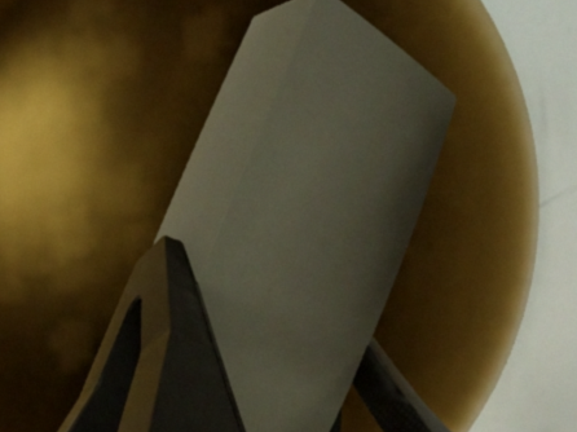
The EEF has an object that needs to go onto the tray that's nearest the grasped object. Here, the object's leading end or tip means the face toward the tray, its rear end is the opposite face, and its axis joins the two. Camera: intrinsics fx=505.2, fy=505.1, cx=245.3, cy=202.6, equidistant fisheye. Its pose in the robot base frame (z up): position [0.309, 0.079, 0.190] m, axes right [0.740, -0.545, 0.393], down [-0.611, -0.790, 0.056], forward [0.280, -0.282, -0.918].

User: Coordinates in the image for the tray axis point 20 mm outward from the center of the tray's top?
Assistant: (261, 244)
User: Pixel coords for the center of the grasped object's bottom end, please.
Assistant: (255, 224)
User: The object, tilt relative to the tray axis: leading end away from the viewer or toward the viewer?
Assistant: toward
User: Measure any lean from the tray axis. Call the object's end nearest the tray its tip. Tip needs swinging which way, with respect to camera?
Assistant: Away from the camera.
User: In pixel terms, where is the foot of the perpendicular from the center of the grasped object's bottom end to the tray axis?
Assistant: (255, 243)
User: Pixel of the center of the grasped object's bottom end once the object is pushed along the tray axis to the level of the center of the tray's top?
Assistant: (233, 219)
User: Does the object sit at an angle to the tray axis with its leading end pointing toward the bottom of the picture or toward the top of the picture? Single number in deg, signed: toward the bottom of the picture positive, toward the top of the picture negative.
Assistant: 0
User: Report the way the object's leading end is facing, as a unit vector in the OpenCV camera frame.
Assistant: [-0.49, -0.08, 0.87]
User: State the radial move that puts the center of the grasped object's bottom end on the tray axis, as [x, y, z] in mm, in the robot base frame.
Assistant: [-3.0, -4.2, 0.0]
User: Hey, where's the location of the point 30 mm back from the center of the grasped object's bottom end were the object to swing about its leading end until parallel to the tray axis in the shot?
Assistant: (311, 236)
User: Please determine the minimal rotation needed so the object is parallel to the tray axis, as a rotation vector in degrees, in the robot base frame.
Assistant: [-5, -4, 0]
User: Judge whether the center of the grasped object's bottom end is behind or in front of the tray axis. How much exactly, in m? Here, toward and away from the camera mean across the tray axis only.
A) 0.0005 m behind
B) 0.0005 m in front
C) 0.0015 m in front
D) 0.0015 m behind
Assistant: C
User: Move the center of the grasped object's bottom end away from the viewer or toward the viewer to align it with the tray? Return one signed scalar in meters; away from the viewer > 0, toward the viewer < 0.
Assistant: 0.0015
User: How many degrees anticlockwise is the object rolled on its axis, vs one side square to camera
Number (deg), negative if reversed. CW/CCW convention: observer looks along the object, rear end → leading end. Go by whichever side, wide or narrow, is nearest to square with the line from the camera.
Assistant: -11
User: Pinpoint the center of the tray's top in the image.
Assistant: (234, 236)
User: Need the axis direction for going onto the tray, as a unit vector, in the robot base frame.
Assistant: [0.00, 0.00, -1.00]
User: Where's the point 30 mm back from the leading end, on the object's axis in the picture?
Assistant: (323, 240)
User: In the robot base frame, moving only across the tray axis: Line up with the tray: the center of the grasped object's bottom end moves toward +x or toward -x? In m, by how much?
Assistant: -x, 0.0030 m
